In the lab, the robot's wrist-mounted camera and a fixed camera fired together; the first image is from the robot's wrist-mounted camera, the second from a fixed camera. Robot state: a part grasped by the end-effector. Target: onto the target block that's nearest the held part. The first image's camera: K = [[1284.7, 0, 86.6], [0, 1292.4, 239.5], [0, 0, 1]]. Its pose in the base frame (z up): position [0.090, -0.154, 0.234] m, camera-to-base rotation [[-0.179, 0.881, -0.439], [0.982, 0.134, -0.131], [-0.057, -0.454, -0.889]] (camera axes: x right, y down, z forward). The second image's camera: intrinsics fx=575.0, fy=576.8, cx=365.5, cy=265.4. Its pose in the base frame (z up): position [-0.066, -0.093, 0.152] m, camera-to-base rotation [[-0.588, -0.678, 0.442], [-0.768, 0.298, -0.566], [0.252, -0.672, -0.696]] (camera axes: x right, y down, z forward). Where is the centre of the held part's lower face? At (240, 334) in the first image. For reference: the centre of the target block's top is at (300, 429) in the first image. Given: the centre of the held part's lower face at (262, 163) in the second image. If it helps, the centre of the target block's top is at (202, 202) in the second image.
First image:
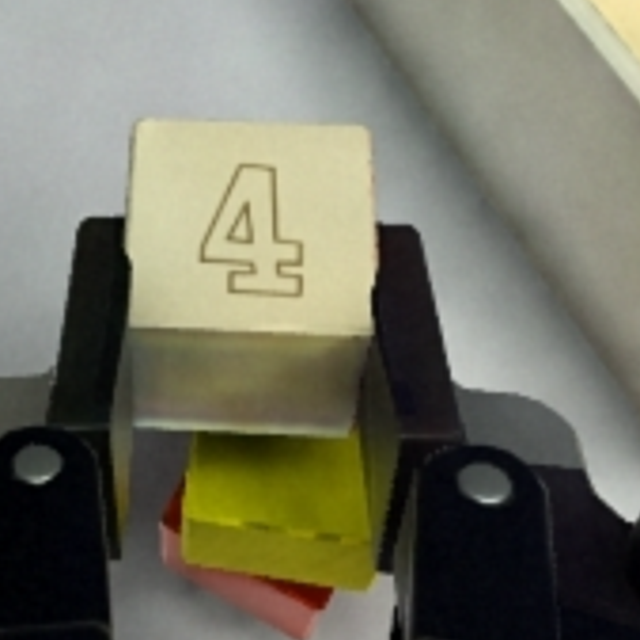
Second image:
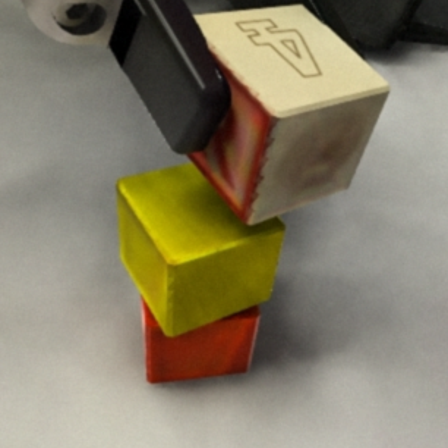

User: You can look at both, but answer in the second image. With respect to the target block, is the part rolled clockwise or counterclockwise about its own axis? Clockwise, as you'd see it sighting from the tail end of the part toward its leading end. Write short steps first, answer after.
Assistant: Across its leading end, its midline runs from (225, 122) to (302, 208)
Matched to the target block, that would run from (231, 121) to (296, 210)
So it's rolled about 6° counterclockwise
Answer: Counterclockwise
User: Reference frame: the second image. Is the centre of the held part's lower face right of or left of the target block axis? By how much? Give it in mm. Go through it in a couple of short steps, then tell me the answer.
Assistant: Leading end at (262, 163), target block at (202, 202)
Gap along the axis ≈ 14.2 mm
Pushed straight on, it lands at (255, 210)
Its miss has a component of 53.0 px right
Scale that way ≈ 4.29 px/mm
Offset = 53.0 / 4.29 = 12.4 mm
Answer: Right, 12.4 mm
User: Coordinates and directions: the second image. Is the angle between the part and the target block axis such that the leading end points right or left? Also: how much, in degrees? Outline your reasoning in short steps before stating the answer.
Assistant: Leading end at (262, 163)
20 mm back along its center line: (282, 89)
If it were straight, that would be at (275, 84)
The difference has a component of 7.4 px right
At about 5.07 px/mm, that's 7.4 / 5.07 = 1.5 mm
Its tail end leans asin(1.5 / 20) = 4° that way, so its leading end points left
Answer: Left, 4°
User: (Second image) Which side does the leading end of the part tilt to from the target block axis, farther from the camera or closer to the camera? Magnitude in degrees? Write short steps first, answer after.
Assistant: If it were straight, the part would be seen about 53° from end-on
It's seen about 49° from end-on
Its tail end leans 53 - 49 = 4° closer to the camera, so its leading end points farther from the camera
Answer: Farther, 4°
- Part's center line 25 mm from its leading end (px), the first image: (248, 234)
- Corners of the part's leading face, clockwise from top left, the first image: (138, 239), (346, 245), (354, 440), (126, 430)
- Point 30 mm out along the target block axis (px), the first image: (322, 348)
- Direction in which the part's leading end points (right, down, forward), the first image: [0.06, 0.54, 0.84]
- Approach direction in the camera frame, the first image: [0.06, 0.45, 0.89]
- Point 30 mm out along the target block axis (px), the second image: (210, 90)
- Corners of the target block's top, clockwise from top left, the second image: (112, 176), (228, 152), (290, 227), (169, 264)
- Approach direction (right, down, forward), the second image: [-0.25, 0.67, 0.70]
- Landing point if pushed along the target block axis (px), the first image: (235, 372)
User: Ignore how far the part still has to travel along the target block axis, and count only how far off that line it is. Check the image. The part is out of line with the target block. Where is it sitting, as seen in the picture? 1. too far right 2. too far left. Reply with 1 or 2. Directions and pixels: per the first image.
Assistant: 2
